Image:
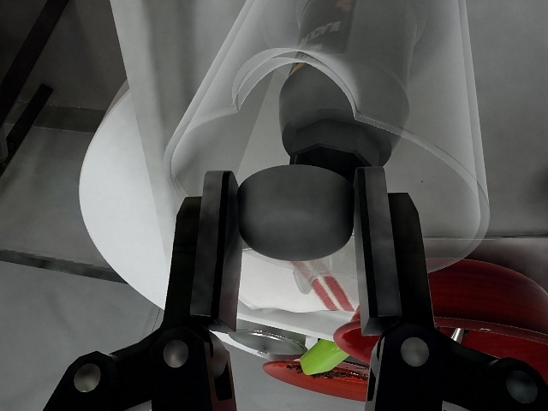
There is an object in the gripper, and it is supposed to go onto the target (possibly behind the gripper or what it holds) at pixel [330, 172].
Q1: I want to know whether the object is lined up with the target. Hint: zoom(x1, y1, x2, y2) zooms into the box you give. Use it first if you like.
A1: zoom(200, 40, 440, 280)
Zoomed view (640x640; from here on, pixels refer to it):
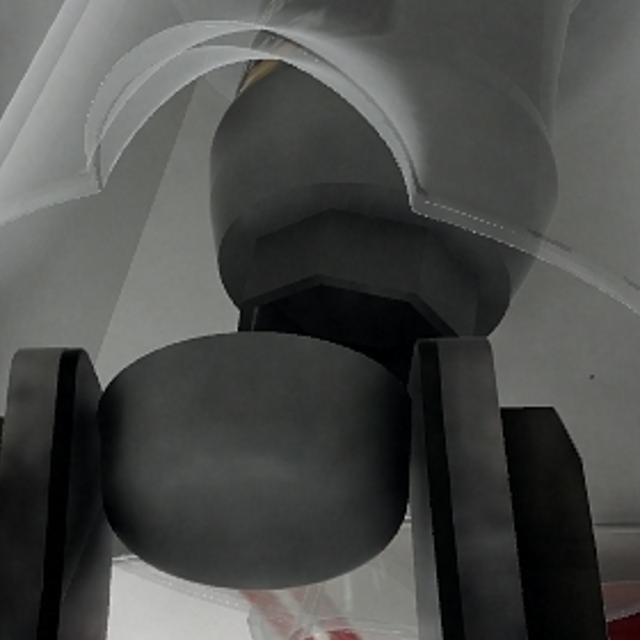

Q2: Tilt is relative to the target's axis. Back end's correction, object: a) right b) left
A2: b

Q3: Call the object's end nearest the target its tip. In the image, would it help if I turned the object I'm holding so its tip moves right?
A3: Yes

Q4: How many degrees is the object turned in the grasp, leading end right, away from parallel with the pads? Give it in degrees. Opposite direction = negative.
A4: 0

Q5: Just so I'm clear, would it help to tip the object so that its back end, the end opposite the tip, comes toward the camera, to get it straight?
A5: No

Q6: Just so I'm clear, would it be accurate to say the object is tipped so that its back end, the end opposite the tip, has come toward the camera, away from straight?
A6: Yes

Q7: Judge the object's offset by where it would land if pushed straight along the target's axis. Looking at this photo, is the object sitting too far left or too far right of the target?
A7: It's sitting too far left.

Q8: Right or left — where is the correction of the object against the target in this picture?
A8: Right

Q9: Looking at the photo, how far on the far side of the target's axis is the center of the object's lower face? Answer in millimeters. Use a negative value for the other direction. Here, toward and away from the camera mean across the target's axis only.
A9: -1.0

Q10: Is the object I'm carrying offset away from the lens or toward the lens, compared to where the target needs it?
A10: It's offset toward the lens.

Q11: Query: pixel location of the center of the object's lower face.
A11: (254, 426)

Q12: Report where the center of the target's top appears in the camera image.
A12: (348, 351)

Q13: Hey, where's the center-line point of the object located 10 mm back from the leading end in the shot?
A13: (253, 516)

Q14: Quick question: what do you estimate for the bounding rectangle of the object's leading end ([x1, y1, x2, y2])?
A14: [96, 331, 414, 502]

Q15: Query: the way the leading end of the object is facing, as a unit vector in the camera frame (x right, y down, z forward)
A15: [0.03, -0.85, 0.52]

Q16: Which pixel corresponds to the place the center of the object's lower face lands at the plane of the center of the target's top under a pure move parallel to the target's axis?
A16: (276, 332)

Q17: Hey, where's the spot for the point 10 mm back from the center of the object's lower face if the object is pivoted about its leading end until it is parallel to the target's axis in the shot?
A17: (234, 516)
